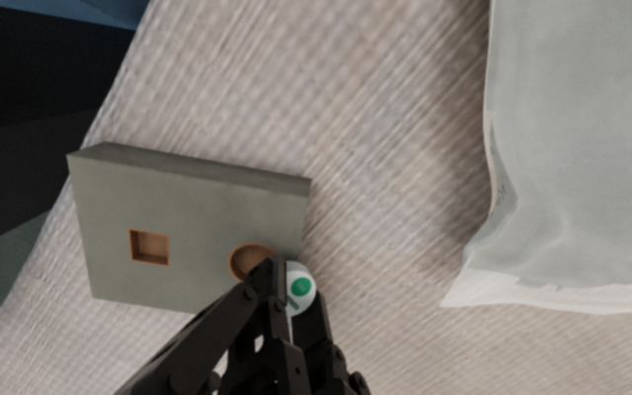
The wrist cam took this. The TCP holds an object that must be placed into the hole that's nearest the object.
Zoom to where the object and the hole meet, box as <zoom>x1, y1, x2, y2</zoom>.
<zoom>150, 180, 350, 380</zoom>
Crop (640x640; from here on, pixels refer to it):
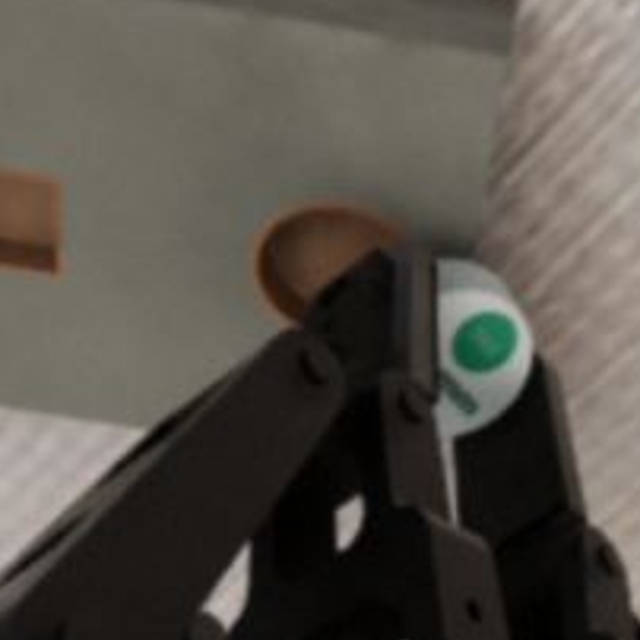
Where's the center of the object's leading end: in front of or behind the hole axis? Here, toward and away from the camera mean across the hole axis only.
behind
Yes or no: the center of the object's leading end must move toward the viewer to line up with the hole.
yes
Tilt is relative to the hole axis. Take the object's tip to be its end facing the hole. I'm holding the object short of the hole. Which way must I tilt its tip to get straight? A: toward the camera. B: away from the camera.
A
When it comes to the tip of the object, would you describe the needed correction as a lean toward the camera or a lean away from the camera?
Toward
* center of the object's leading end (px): (437, 331)
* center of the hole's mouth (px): (337, 274)
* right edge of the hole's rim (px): (415, 293)
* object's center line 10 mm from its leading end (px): (450, 359)
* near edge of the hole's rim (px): (352, 210)
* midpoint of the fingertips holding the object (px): (445, 353)
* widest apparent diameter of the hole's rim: 162 px
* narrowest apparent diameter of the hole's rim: 127 px
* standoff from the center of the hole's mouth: 6.9 mm
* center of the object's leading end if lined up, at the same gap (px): (329, 297)
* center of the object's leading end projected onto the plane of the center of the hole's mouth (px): (442, 307)
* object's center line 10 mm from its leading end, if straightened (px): (430, 367)
